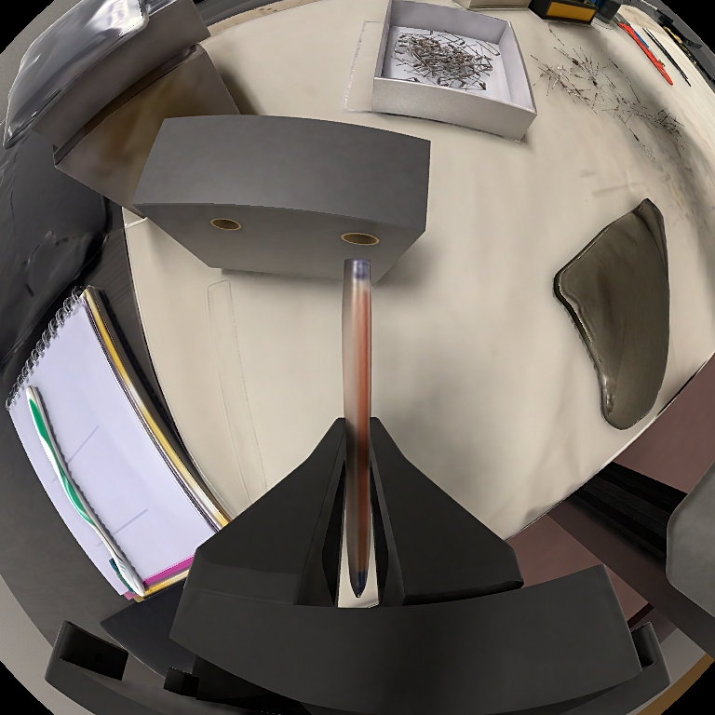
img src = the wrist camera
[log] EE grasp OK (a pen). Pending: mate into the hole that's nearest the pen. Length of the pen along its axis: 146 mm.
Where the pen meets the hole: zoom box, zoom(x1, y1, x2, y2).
zoom(270, 190, 450, 370)
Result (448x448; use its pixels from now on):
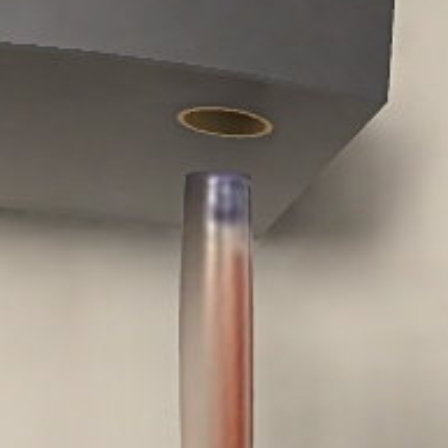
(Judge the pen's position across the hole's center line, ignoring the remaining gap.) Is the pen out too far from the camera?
Yes
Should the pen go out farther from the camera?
No
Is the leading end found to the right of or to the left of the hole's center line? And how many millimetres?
left, 0.1 mm
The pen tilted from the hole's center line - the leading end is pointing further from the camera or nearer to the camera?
nearer
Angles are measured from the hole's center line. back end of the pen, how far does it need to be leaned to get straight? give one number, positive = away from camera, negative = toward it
-5°
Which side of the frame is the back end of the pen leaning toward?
Right
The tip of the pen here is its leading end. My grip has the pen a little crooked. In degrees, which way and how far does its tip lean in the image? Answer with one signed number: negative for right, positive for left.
7°
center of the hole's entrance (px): (224, 122)
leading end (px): (217, 176)
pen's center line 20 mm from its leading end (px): (217, 318)
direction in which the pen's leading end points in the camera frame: [0.00, -1.00, -0.09]
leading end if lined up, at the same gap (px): (218, 173)
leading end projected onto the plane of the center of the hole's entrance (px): (223, 126)
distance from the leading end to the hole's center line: 1.5 mm
